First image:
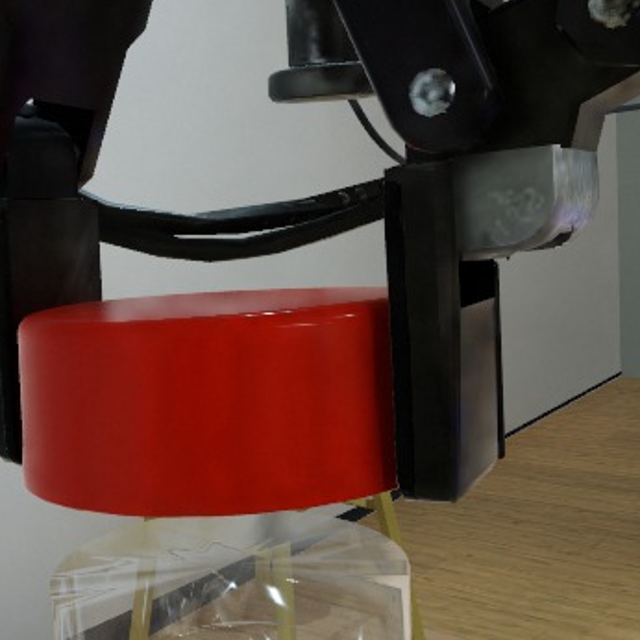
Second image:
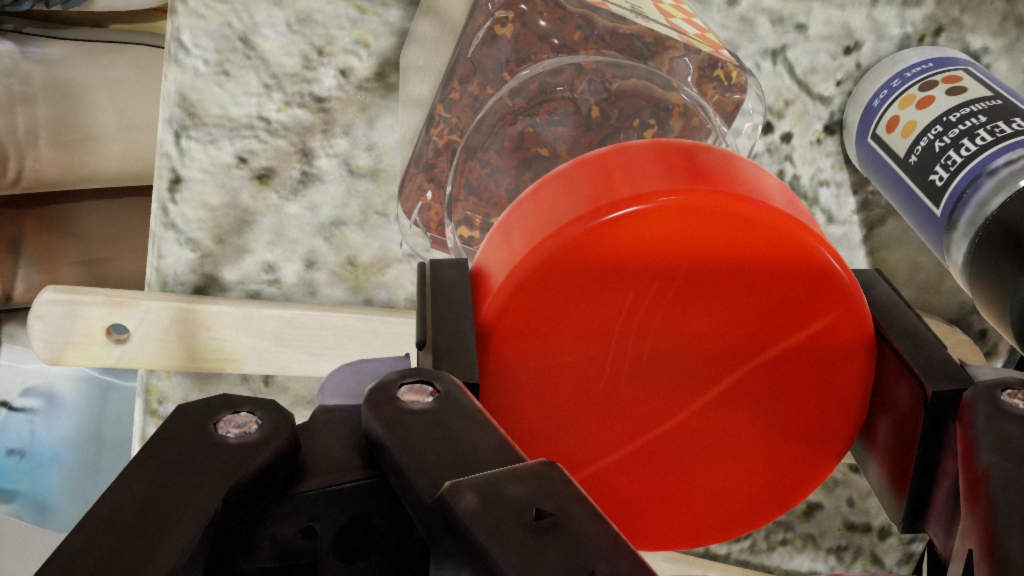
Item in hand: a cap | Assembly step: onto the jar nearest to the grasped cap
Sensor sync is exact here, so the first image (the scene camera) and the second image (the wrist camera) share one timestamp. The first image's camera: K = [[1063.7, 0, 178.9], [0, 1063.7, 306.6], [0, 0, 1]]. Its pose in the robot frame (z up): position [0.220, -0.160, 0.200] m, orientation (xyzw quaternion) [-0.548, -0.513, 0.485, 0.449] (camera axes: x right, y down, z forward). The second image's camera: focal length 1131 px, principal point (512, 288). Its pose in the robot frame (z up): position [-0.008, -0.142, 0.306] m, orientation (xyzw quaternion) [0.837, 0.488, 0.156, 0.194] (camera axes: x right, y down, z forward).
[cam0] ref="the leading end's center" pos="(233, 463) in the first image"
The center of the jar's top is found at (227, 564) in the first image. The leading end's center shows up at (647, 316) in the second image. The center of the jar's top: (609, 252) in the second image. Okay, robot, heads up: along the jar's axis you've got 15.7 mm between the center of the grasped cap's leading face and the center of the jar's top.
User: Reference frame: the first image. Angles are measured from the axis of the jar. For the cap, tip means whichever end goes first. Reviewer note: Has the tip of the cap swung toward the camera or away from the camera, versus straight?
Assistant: The tip has swung 3.8° toward the camera.
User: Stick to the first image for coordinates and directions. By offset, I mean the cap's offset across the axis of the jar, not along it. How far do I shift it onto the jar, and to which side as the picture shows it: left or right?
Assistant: 1.7 mm to the left
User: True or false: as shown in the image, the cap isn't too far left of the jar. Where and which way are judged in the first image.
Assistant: True
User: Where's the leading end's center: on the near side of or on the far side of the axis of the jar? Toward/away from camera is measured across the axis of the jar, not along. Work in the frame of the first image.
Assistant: Near side
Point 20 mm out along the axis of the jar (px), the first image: (218, 426)
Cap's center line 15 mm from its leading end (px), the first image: (226, 353)
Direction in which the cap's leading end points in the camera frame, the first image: [0.06, 1.00, 0.06]
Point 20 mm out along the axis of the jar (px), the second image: (630, 314)
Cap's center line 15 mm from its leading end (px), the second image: (664, 365)
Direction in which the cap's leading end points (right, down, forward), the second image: [-0.05, -0.42, 0.91]
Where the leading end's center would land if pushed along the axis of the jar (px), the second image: (629, 268)
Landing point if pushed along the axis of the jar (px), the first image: (240, 575)
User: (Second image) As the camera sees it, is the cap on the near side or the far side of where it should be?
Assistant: the far side
